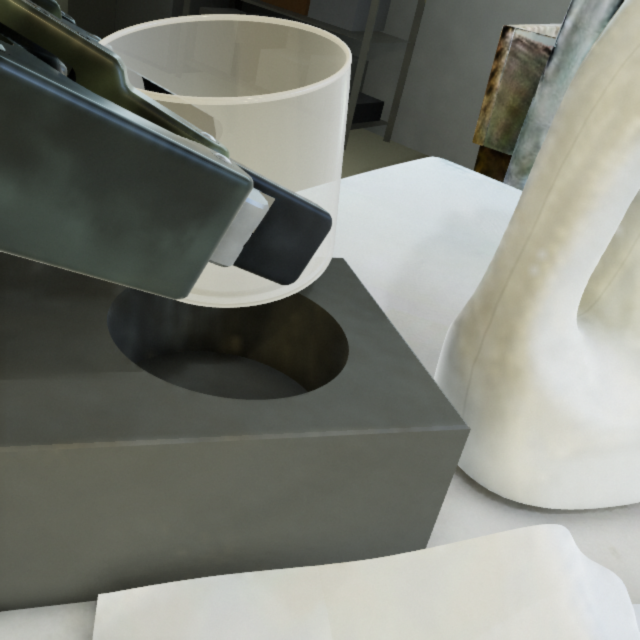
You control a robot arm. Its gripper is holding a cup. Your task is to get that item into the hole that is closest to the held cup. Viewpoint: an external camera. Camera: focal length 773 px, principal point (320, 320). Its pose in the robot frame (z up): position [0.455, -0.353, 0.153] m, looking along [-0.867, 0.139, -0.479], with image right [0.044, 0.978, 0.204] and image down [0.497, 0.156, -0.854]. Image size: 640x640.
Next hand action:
Swing the cup's rear end 10.4° right and 7.5° away from the camera, pivoting on its lower end. Move the cup 3.2 mm right and 28.0 mm towards the camera. Then guide it straight in.
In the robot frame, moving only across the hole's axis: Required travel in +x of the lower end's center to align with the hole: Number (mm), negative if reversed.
28.1
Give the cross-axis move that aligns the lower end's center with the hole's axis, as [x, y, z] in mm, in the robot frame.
[28.1, 2.5, 0.0]
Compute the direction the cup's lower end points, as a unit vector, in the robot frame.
[-0.12, 0.18, -0.98]
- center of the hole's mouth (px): (231, 327)
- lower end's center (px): (232, 254)
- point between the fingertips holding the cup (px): (263, 202)
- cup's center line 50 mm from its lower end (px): (224, 88)
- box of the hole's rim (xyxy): [107, 270, 348, 399]
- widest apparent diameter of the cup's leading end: 197 px
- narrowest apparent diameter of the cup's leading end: 104 px
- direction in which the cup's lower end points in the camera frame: [-0.03, 0.80, 0.60]
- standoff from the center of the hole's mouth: 8.3 mm
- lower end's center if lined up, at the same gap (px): (236, 300)
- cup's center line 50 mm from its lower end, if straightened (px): (260, 85)
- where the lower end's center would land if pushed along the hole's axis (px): (228, 278)
